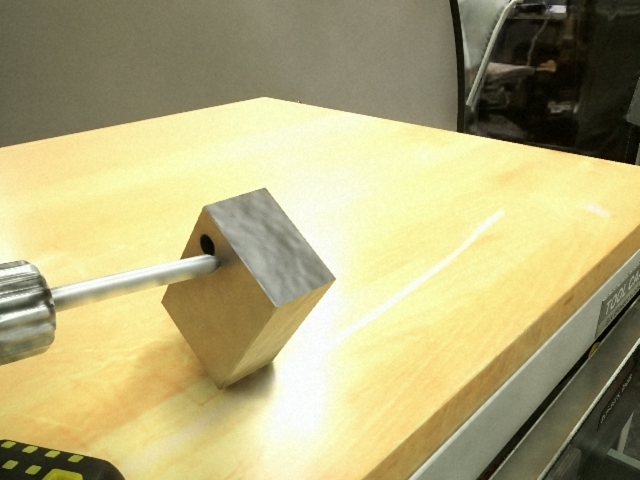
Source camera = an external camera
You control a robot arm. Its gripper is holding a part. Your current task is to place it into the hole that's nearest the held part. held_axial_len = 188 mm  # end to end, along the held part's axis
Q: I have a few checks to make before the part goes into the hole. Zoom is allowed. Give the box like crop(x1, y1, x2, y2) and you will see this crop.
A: crop(140, 200, 290, 350)
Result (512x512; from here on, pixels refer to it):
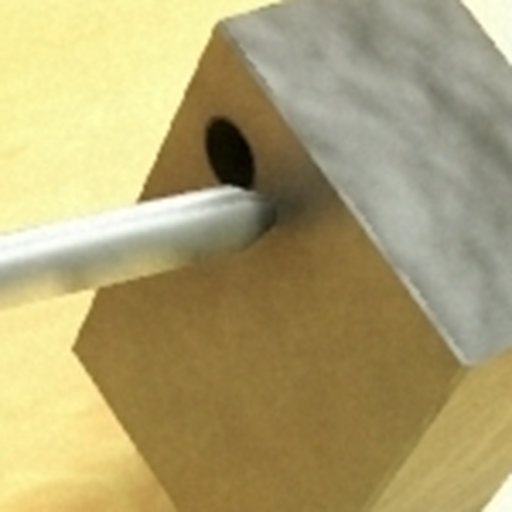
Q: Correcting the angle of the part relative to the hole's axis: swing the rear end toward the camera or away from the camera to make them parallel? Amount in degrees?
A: away, 4.7°
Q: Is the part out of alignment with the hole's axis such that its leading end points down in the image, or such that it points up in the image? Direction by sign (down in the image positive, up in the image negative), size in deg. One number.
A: 7.7
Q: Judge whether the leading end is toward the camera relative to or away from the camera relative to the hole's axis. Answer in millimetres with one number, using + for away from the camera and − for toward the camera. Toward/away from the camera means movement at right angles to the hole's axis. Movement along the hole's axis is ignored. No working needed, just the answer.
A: -3.2
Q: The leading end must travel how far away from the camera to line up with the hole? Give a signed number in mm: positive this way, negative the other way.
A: 3.2
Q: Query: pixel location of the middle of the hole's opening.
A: (230,156)
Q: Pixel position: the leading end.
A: (267,211)
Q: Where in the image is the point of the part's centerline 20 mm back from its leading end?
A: (81,250)
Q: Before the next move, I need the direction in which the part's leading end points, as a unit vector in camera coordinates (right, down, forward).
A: [0.68, -0.14, 0.72]
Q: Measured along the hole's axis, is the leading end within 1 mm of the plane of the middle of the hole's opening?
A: yes
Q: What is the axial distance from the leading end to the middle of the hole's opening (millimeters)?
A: 0.4 mm
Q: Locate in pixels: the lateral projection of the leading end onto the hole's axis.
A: (226,157)
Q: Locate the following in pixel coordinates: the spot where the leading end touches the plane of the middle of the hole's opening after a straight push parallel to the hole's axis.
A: (270,210)
